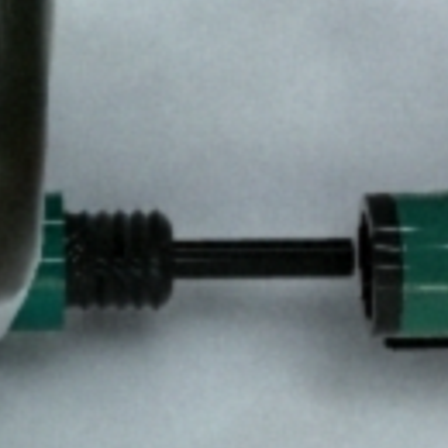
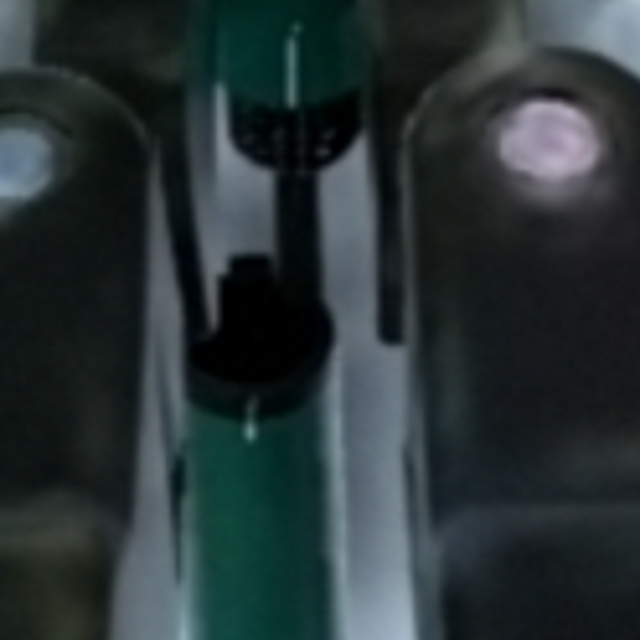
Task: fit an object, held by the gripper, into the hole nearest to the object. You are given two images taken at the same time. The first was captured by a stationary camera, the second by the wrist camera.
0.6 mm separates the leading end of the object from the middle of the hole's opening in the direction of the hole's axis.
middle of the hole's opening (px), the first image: [366, 266]
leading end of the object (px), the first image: [351, 257]
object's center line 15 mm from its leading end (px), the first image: [164, 260]
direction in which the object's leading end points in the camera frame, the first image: [0.99, 0.00, 0.11]
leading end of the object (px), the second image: [301, 289]
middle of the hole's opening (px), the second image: [248, 332]
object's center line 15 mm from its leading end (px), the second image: [294, 130]
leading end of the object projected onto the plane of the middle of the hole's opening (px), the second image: [301, 296]
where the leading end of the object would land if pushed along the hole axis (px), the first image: [359, 257]

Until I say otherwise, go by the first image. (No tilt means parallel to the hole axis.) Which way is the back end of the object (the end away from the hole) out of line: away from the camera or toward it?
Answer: Toward it

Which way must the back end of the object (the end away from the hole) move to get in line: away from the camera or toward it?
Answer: Away from the camera

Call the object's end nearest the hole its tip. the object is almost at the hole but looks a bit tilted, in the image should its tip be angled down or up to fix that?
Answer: its tip should be angled up.

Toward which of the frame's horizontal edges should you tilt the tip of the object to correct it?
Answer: Toward the top edge

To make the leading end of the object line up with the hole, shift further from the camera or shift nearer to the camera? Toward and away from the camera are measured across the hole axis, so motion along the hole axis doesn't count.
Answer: nearer

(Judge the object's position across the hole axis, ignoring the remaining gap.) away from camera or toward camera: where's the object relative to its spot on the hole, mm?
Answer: away from camera, 5 mm

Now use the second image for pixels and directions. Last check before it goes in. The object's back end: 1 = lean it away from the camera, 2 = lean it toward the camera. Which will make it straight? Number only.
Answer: 1
